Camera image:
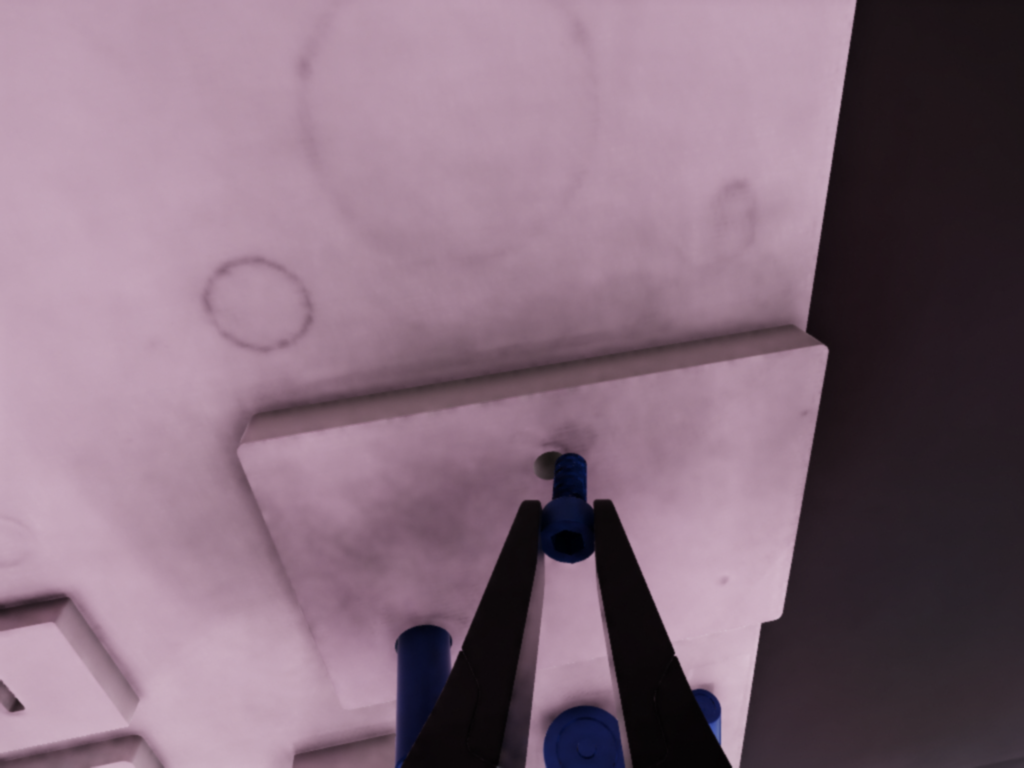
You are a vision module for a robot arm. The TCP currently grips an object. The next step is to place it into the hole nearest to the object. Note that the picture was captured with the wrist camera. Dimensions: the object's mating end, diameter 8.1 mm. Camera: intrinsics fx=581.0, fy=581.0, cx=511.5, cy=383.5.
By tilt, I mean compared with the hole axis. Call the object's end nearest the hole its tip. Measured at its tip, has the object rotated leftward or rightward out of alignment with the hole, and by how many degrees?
Rightward, 15°
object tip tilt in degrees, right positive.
15
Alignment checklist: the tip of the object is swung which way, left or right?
right
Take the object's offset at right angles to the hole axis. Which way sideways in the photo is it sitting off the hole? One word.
right
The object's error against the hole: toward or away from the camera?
Toward
